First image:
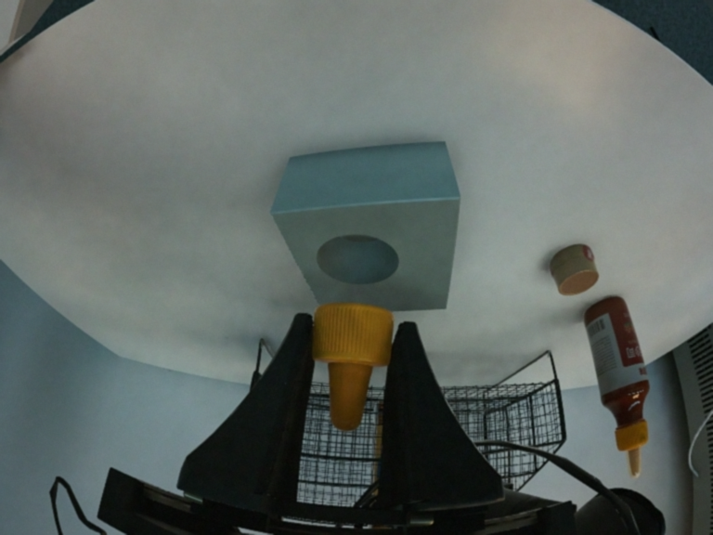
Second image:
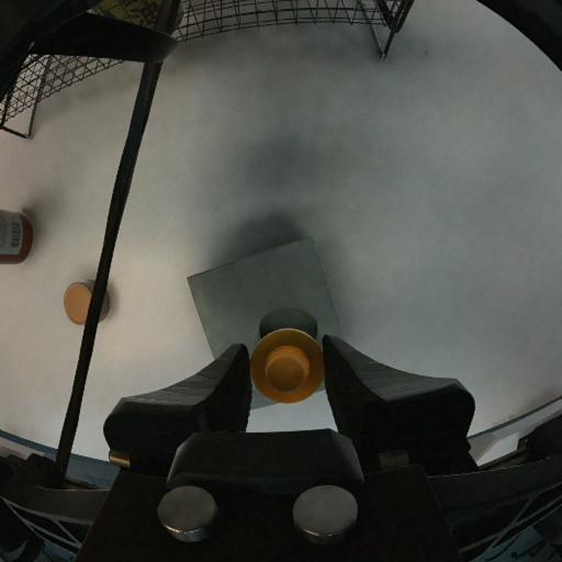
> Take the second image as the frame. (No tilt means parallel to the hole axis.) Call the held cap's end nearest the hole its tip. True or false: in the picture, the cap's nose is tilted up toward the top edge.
False
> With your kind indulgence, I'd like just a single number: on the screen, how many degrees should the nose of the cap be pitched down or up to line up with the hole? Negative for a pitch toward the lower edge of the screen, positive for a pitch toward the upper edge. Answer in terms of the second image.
+13.4°
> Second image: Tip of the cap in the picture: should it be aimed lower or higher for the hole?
higher
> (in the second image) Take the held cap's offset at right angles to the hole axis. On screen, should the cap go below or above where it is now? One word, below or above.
above
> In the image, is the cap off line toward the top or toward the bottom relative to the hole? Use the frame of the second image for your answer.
Toward the bottom
